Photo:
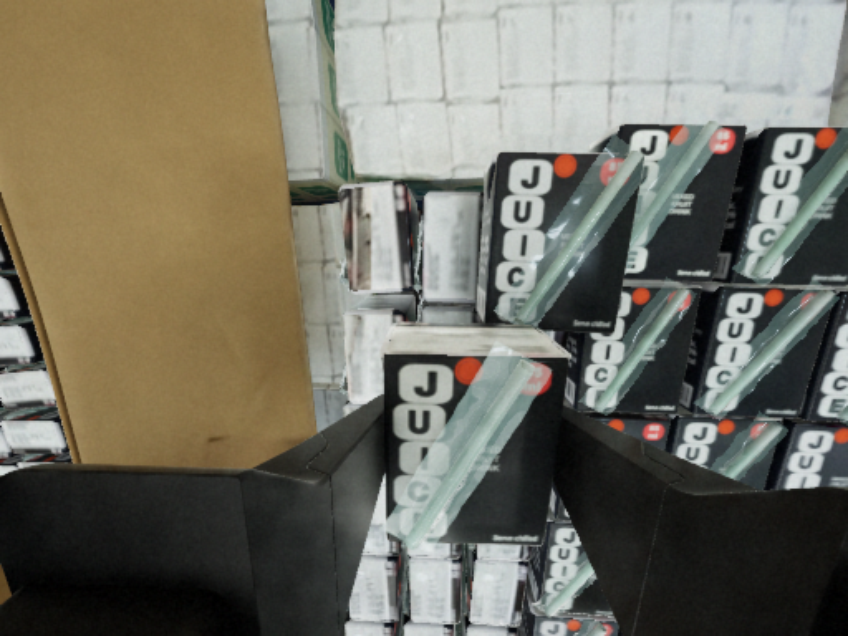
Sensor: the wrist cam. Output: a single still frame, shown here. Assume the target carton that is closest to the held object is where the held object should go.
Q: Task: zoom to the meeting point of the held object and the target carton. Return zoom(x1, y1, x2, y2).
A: zoom(290, 220, 590, 520)
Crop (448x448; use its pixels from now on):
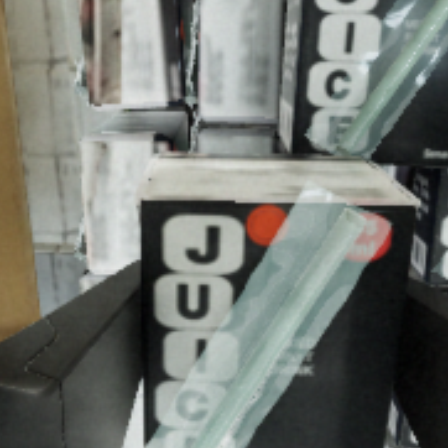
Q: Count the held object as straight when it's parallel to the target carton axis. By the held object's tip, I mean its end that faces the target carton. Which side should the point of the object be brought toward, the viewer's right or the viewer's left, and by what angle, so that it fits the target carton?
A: The viewer's right, 2°
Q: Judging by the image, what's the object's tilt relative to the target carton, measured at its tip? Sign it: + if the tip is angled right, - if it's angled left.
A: -2°
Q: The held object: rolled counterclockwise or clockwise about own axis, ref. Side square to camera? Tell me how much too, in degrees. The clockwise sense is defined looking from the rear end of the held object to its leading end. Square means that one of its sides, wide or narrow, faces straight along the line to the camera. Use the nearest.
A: Clockwise, 12°
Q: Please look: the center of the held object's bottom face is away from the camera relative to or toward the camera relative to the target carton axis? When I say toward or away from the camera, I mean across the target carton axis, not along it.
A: Away
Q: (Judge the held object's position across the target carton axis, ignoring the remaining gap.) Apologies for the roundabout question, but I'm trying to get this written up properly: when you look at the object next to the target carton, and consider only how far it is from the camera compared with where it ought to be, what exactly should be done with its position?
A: Move it closer to the camera
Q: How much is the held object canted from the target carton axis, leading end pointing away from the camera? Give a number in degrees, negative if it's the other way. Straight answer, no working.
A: -2
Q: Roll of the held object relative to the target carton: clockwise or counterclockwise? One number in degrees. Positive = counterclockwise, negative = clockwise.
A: 1
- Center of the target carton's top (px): (240, 204)
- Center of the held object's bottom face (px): (253, 268)
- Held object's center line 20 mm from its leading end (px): (262, 316)
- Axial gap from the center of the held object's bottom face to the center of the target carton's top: 0.039 m
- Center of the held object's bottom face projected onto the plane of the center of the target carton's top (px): (247, 212)
